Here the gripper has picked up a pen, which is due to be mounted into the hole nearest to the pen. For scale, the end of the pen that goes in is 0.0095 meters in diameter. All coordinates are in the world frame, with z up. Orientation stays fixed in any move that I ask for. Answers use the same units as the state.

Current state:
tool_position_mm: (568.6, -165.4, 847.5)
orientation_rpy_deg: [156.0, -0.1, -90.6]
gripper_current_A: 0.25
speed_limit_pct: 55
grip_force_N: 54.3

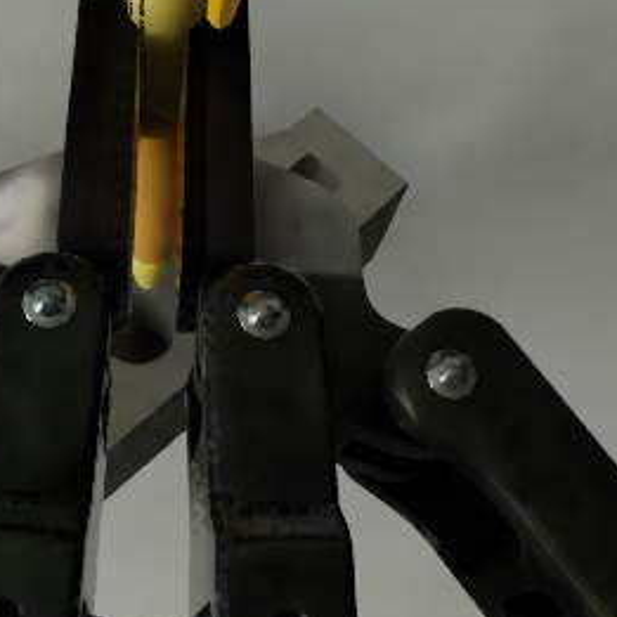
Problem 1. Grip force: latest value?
54.3 N
